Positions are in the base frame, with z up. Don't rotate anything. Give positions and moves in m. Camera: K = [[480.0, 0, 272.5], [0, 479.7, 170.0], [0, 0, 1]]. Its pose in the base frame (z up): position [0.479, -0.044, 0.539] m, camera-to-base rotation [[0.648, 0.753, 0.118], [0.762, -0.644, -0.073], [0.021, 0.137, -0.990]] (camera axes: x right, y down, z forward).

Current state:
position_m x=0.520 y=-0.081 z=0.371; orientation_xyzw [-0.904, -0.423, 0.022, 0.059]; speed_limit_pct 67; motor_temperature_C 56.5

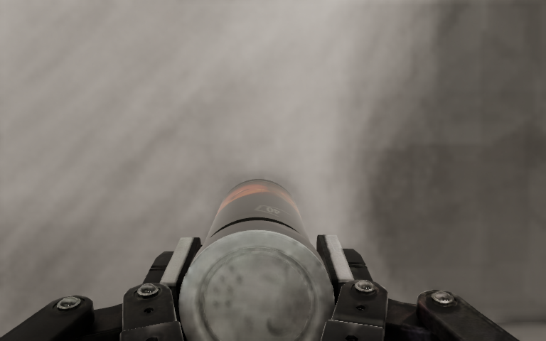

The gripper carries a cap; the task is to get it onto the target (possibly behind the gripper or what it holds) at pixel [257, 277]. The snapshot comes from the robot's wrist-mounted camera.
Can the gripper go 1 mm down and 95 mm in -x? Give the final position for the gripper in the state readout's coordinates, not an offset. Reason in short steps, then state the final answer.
Now at x=0.520 y=-0.081 z=0.371
Move by x=-0.095 y=0.000 z=-0.001
x: 0.520 - 0.095 = 0.425
y: -0.081 + 0.000 = -0.081
z: 0.371 - 0.001 = 0.370
So: x=0.425 y=-0.081 z=0.370
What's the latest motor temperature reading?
56.5 C
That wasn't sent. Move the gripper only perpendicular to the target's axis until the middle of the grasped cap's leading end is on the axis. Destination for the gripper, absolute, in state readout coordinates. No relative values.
x=0.522 y=-0.084 z=0.371
